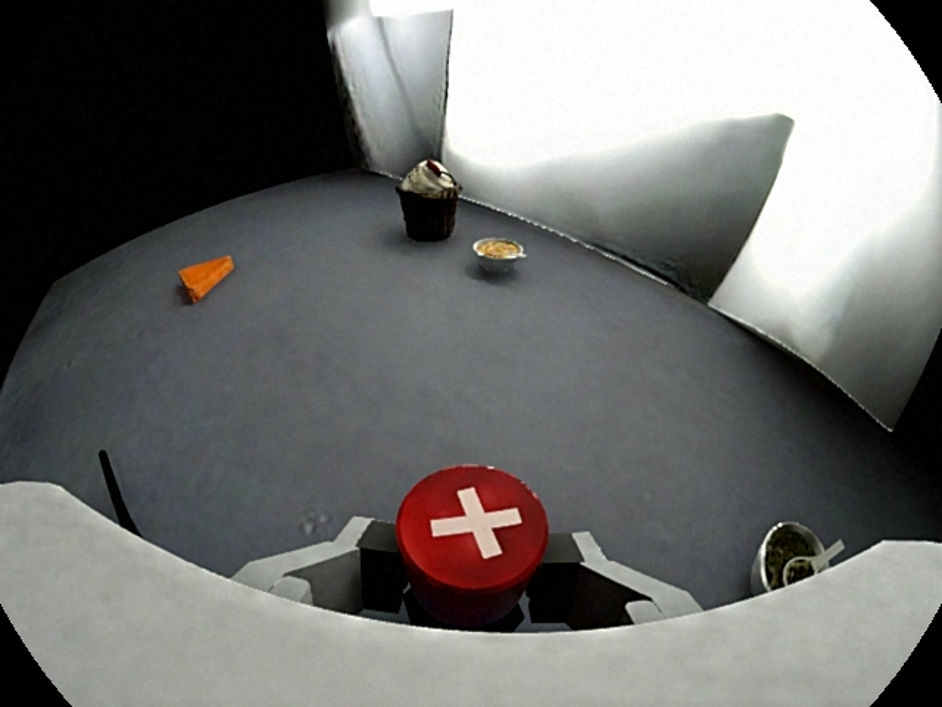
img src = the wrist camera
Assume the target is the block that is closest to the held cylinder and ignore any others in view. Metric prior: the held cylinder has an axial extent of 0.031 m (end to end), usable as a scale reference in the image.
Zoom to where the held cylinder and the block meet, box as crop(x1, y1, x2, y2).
crop(280, 420, 560, 700)
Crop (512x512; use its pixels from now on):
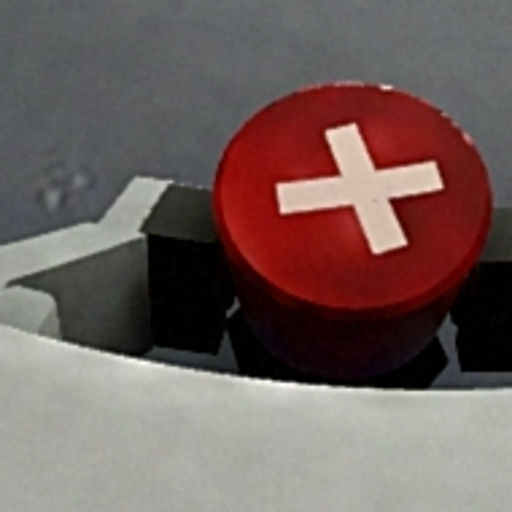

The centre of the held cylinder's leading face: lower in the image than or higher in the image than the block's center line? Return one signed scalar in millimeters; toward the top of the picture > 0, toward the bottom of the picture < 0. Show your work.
Bottom at [344, 283], block at [336, 344]
Gap along the axis ≈ 2.4 mm
Pushed straight on, it lands at [343, 287]
Its miss has a component of 57.1 px toward the top of the picture
Scale that way ≈ 6.27 px/mm
Offset = 57.1 / 6.27 = 9.1 mm
So: 9.1

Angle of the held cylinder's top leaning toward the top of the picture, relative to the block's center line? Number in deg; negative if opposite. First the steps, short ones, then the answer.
Bottom at [344, 283]
30 mm back along its center line: [353, 189]
If it were straight, that would be at [351, 212]
The difference has a component of 23.5 px toward the top of the picture
At about 8.24 px/mm, that's 23.5 / 8.24 = 2.9 mm
Its top leans asin(2.9 / 30) = 6° that way, so its bottom points toward the bottom of the picture
So: 6

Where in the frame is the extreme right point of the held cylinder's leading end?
[449, 281]

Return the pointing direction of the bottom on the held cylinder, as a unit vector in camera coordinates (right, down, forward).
[-0.04, 0.82, 0.57]

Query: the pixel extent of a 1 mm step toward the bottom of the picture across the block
6.4
